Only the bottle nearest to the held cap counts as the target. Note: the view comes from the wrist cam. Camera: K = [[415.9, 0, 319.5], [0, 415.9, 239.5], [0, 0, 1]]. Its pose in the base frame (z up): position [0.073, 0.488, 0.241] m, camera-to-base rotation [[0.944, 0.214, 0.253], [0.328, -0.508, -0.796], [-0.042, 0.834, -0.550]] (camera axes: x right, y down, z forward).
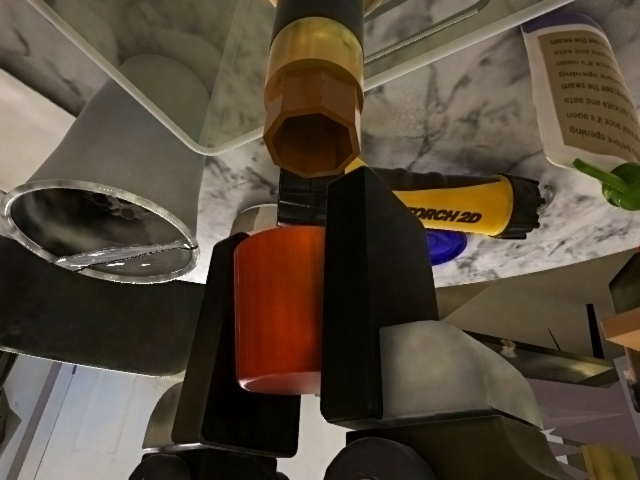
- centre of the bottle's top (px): (312,145)
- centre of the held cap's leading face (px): (302,256)
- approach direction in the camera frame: [0.04, -0.83, 0.55]
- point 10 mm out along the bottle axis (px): (309,185)
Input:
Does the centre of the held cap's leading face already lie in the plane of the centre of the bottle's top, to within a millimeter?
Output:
no
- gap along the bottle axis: 21 mm
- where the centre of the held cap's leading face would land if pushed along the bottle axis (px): (309,166)
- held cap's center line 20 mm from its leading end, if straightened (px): (293,372)
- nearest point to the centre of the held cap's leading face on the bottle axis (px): (305,238)
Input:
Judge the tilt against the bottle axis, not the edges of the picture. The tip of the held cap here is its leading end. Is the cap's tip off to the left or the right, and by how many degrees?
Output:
The left, 5°
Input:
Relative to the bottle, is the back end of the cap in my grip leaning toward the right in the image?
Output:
Yes
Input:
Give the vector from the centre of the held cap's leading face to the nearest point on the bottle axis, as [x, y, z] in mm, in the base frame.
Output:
[-1.2, 5.8, 0.0]
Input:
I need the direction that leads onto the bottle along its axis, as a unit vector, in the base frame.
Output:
[0.00, 0.00, -1.00]
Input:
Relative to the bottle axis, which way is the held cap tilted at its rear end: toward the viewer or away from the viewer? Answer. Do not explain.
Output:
away
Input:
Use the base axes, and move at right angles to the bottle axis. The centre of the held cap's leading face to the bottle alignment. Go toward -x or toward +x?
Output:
-x
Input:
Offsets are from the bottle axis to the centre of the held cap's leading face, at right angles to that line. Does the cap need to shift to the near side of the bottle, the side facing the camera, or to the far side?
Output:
near
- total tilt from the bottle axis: 7°
